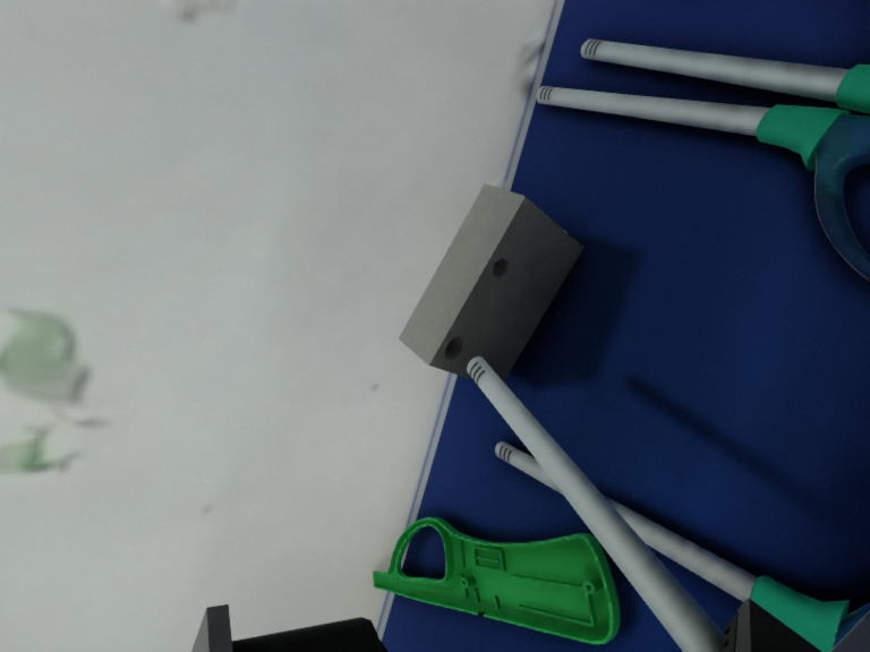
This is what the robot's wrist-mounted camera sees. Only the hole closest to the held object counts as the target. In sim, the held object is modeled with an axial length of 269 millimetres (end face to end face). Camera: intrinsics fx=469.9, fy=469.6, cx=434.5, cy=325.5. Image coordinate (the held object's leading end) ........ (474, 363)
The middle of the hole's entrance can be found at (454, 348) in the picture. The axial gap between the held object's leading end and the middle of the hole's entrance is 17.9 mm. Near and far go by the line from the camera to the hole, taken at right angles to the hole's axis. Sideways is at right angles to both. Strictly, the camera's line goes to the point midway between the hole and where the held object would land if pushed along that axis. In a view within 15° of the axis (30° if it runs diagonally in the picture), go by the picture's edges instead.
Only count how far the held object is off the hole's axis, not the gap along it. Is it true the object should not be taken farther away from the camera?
No
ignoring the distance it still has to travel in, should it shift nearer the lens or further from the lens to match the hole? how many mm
further from the lens, 5.5 mm
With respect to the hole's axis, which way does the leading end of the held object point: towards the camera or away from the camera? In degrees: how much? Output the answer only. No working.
7.2 degrees away
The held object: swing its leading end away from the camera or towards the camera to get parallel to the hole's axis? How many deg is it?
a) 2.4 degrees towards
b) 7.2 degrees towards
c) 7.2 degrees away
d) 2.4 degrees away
b
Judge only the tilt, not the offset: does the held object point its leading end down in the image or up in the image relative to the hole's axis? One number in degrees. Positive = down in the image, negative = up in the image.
-7.1
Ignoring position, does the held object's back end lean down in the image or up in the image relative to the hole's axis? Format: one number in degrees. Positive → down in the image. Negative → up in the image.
7.1
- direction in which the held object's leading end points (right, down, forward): [-0.39, -0.45, 0.80]
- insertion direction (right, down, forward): [-0.55, -0.41, 0.73]
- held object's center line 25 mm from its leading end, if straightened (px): (520, 400)
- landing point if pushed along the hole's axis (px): (446, 342)
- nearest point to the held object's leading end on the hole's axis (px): (481, 369)
